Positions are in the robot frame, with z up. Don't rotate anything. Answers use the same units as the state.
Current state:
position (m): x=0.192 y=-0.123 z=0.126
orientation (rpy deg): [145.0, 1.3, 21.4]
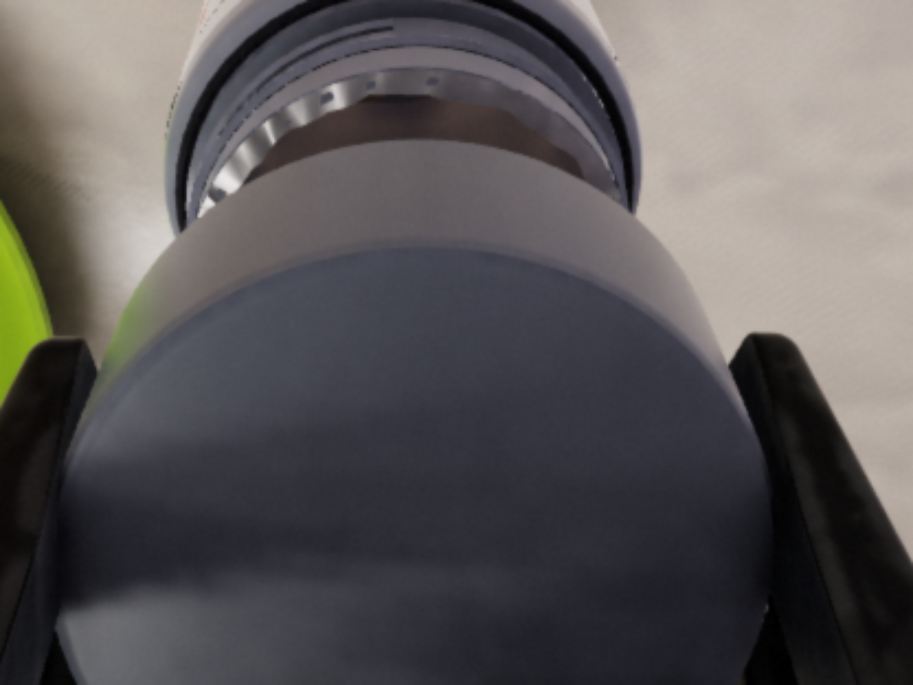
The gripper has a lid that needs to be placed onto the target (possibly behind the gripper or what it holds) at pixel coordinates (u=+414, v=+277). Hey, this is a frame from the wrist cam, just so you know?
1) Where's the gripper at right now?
x=0.192 y=-0.123 z=0.126
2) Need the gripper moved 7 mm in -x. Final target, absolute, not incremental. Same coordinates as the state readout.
x=0.185 y=-0.123 z=0.126
